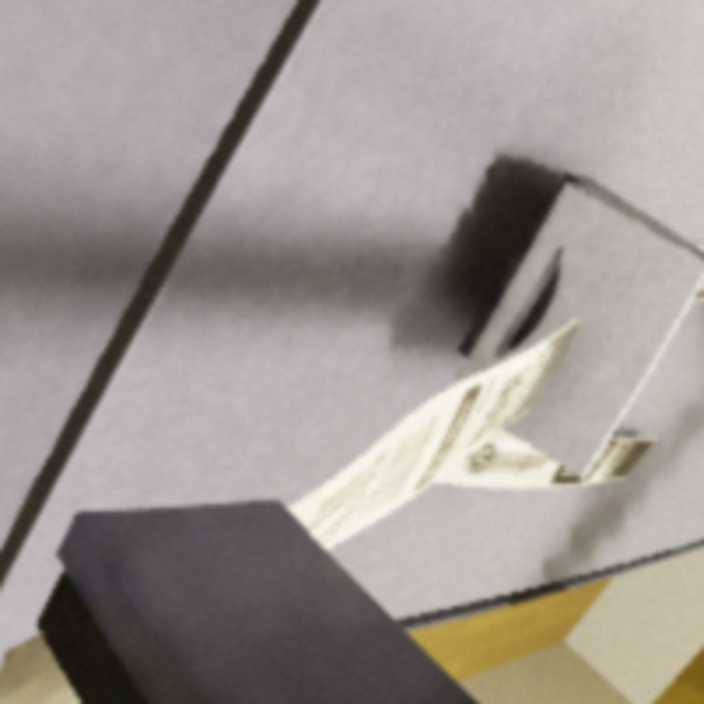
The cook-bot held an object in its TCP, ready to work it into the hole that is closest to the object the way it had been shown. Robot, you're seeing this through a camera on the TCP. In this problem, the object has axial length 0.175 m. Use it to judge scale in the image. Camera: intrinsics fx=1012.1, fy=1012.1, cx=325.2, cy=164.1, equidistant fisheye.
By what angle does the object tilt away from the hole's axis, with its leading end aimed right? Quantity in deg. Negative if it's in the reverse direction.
6
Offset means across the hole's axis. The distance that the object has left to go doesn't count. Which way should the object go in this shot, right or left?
It should go left.
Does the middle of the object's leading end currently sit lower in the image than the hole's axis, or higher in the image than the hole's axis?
lower
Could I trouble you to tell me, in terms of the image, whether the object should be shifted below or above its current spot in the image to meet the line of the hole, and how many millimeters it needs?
Above, 12.7 mm
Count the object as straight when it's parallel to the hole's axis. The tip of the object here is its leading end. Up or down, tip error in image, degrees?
Up 3°
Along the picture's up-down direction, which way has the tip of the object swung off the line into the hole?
Upward
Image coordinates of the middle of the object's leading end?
[556, 365]
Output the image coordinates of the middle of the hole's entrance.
[536, 306]
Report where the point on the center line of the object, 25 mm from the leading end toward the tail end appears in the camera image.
[525, 388]
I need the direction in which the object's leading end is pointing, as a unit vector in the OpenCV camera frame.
[0.47, -0.01, 0.88]
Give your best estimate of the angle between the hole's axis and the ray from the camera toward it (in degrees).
11
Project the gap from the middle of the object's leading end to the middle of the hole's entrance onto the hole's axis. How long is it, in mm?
Unclear when looking along the axis: roughly 0 to 21 mm. A side view would settle it.
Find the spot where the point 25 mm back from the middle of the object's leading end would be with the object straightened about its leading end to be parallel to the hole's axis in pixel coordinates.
[538, 382]
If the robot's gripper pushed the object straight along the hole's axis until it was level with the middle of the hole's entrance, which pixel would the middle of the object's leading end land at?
[562, 360]
